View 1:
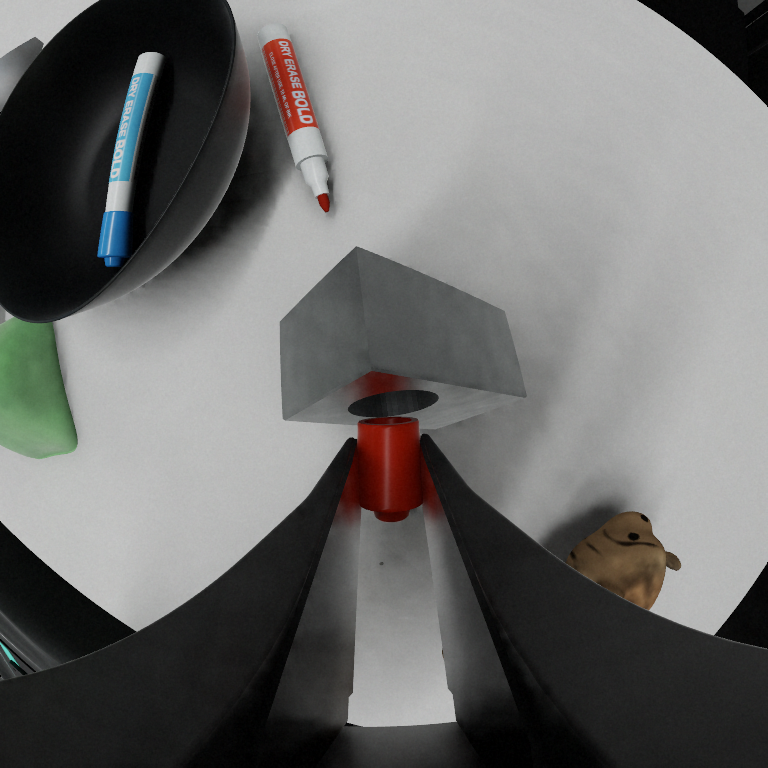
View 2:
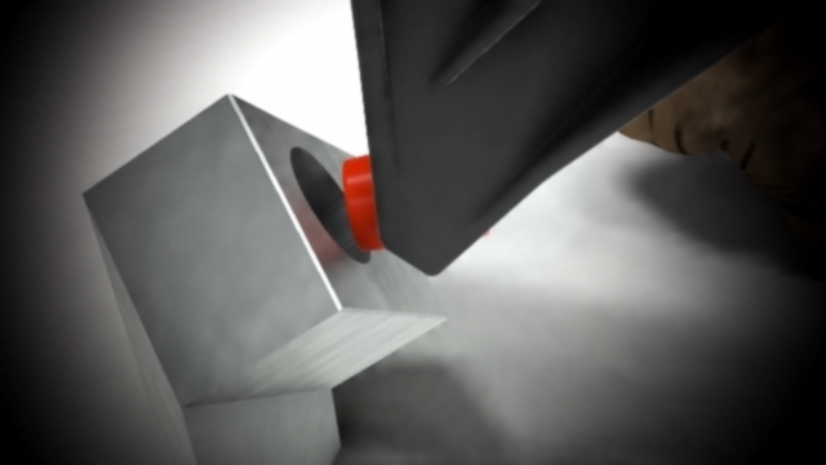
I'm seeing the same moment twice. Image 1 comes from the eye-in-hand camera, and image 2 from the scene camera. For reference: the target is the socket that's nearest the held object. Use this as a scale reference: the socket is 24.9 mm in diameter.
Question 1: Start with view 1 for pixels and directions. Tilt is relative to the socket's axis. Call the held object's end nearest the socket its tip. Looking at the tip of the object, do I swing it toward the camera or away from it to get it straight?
Away
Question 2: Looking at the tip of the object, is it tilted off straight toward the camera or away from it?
Toward
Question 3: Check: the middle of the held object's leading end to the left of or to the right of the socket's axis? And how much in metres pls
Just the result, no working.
0.0020 m left
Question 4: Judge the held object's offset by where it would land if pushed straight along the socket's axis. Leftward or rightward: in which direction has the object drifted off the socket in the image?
Leftward
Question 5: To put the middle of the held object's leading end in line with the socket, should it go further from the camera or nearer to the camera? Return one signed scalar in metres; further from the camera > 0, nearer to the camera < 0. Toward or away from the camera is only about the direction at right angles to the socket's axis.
-0.0016
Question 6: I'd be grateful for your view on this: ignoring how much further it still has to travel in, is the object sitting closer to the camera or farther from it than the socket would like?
farther
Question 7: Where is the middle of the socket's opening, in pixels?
(393, 404)
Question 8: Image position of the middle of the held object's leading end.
(388, 420)
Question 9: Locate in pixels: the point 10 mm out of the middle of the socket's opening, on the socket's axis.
(398, 440)
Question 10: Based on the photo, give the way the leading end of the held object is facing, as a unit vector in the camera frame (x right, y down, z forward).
[-0.04, -1.00, -0.04]
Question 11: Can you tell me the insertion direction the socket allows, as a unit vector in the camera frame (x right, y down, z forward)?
[-0.13, -0.94, 0.32]
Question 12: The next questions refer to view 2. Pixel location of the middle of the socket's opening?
(331, 205)
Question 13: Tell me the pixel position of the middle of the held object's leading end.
(353, 206)
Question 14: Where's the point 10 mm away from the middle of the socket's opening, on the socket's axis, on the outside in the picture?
(376, 176)
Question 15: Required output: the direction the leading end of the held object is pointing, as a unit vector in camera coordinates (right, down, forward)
[-0.98, 0.18, 0.11]
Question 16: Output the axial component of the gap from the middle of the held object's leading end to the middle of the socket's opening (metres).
0.0037
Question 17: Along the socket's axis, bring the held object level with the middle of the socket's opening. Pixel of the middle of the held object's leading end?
(337, 216)
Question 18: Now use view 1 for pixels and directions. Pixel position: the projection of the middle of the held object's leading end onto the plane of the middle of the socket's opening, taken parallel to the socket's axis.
(386, 407)
